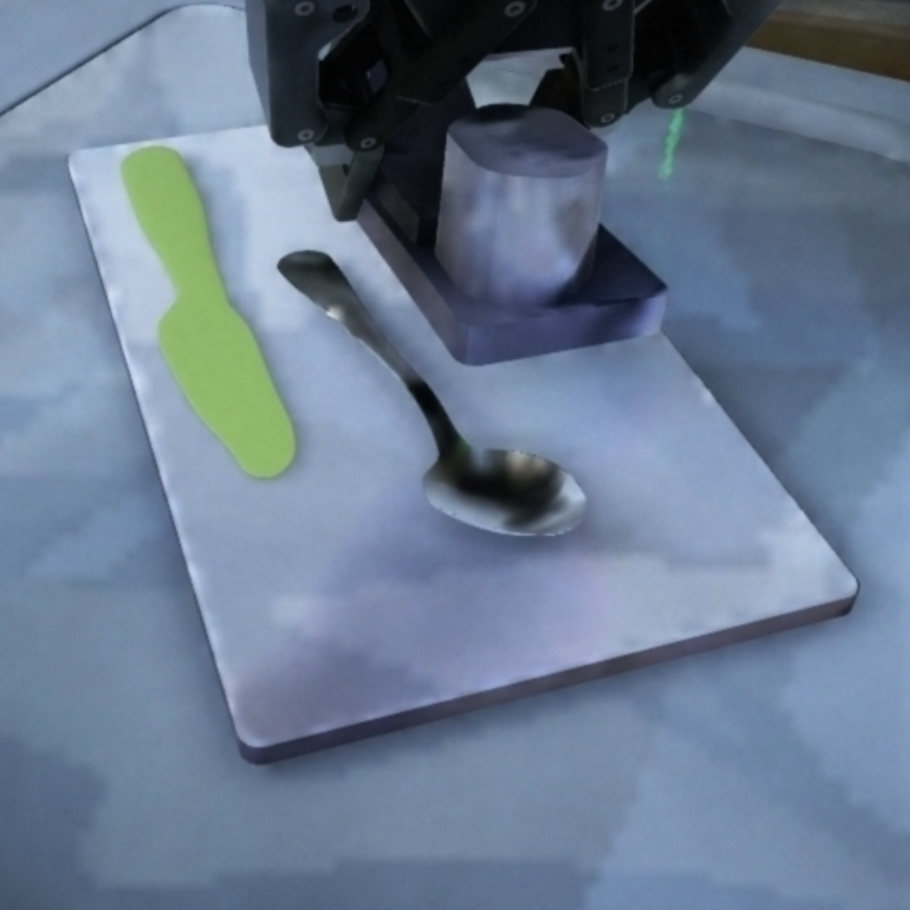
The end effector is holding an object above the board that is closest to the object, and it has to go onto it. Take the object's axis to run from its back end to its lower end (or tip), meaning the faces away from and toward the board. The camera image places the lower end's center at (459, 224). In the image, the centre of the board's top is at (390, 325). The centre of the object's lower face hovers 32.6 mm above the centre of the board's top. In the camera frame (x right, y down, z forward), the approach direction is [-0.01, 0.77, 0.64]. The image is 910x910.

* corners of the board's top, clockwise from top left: (63, 150), (471, 95), (880, 588), (243, 748)
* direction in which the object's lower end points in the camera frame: [-0.06, 0.82, 0.57]
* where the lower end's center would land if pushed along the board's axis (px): (453, 316)

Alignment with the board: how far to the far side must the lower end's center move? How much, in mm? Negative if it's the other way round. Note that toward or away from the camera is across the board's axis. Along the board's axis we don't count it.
-6

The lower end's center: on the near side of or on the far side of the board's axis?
far side

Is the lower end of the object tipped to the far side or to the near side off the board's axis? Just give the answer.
near side

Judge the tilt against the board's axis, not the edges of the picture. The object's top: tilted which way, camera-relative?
Away from the camera.

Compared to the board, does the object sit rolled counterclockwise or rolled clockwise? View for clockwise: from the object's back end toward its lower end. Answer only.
counterclockwise

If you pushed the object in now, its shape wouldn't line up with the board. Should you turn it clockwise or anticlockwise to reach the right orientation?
Turn it clockwise.

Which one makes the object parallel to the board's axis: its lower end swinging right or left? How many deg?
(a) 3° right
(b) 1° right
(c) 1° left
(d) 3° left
a
